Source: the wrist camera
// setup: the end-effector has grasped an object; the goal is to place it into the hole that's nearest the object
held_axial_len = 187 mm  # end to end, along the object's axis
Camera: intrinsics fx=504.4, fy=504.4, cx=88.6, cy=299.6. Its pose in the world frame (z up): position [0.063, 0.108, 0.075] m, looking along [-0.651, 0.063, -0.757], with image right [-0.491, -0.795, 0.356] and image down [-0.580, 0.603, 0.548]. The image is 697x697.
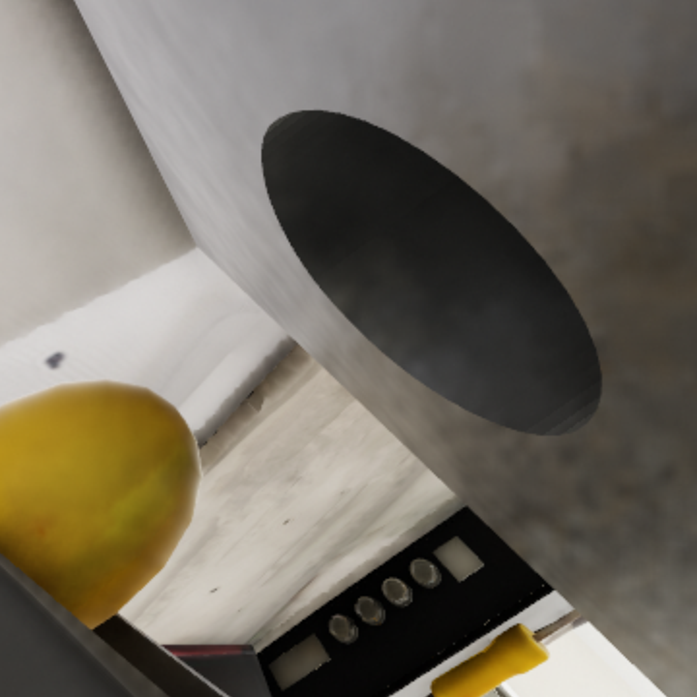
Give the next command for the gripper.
Tilt the object's rear end 5 degrees toward the bottom of the picture, pivoting on its leading end. Shift the object 21 mm nearer to the camera. Then push it straight in.
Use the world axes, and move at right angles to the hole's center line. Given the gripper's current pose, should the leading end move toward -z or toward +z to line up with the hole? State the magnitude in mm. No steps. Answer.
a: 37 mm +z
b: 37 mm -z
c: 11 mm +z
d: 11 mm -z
c
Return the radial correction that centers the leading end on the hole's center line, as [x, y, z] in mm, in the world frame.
[17.7, 0.0, 10.7]
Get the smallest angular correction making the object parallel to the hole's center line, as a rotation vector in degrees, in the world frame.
[4, 0, 3]
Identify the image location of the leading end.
(187, 423)
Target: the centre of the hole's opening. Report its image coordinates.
(385, 274)
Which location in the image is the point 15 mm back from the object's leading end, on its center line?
(82, 486)
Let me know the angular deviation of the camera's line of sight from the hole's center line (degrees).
68
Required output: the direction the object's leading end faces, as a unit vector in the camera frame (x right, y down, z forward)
[0.84, -0.53, -0.08]
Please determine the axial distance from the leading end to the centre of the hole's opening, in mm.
21
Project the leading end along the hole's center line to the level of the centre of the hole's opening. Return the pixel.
(329, 320)
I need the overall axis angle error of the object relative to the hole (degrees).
5
